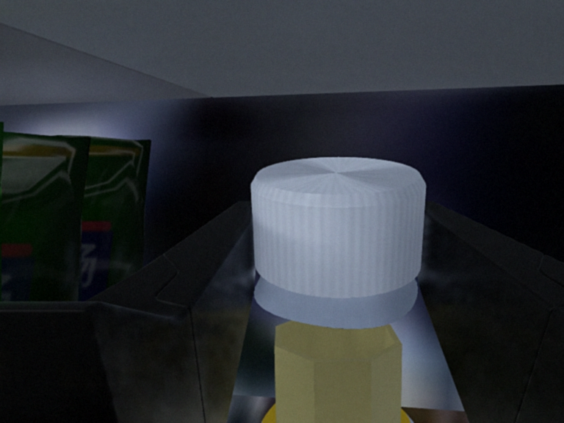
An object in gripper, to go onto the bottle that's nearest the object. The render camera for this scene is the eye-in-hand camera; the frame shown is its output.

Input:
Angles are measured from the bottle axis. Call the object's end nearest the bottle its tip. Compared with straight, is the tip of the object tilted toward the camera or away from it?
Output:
The tip is tilted 10° away from the camera.

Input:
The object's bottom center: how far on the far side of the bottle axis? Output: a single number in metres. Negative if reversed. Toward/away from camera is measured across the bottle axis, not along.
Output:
-0.0036

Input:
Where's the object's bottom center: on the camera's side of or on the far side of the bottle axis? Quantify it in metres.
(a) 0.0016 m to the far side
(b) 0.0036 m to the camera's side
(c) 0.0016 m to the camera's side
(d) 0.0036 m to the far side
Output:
b

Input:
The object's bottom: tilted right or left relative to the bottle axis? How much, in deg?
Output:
0°

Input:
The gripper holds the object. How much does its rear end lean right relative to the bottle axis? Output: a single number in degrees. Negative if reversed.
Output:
0

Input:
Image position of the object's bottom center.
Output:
[335, 285]

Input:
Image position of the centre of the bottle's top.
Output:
[335, 334]

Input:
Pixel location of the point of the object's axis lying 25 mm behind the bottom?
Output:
[336, 179]

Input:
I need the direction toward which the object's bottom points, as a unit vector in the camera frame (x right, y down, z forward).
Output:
[0.03, 0.95, 0.30]

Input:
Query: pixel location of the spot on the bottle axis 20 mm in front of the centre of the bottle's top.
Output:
[335, 253]

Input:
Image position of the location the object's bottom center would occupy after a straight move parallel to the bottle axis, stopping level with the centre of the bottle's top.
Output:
[336, 340]

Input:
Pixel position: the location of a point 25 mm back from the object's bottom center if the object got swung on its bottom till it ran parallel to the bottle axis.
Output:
[335, 176]

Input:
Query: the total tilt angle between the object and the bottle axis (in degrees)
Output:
10°
